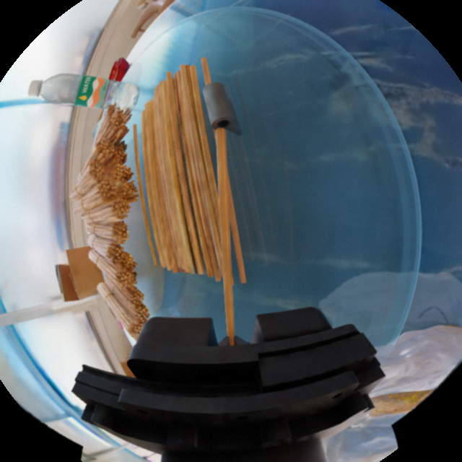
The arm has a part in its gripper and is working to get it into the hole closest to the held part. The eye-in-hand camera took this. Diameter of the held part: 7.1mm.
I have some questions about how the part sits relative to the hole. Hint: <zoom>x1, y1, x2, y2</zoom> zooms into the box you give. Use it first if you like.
<zoom>170, 100, 270, 200</zoom>
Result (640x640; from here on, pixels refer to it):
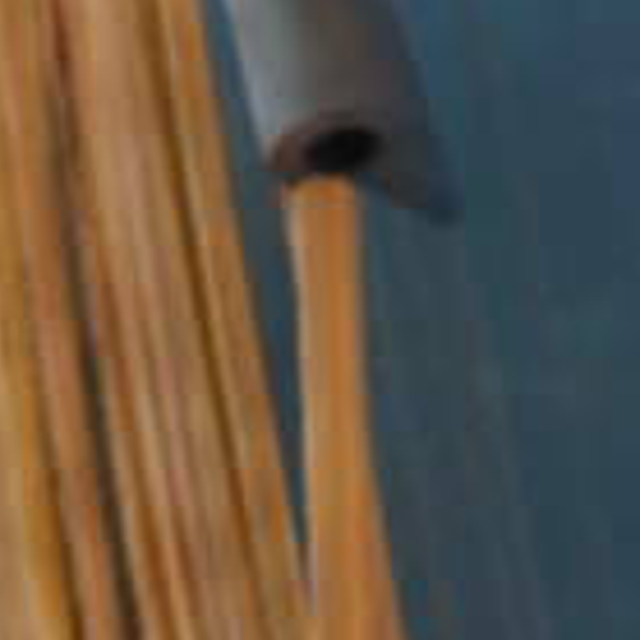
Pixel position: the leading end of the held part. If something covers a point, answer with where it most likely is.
[325, 188]
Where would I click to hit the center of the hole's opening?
[342, 151]
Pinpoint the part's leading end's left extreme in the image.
[295, 191]
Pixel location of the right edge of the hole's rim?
[381, 141]
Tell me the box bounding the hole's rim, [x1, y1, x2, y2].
[303, 127, 380, 173]
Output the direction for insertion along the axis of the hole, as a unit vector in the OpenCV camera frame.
[-0.23, -0.97, 0.03]
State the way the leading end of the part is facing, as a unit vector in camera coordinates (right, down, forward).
[-0.05, -1.00, -0.08]
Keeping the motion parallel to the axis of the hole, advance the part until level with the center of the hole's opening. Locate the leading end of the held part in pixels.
[319, 165]
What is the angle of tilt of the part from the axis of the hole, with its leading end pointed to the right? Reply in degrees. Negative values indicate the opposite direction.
11
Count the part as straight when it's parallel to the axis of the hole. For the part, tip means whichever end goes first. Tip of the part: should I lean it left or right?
Left.
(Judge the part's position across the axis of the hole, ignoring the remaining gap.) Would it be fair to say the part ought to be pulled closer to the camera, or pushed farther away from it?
pulled
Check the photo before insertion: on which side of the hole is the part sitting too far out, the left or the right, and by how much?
The left, 3 mm
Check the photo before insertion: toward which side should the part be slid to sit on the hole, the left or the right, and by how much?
The right, 3 mm
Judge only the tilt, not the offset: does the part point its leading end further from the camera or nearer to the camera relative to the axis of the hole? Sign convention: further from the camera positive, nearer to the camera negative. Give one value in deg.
-5
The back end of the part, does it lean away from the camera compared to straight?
Yes
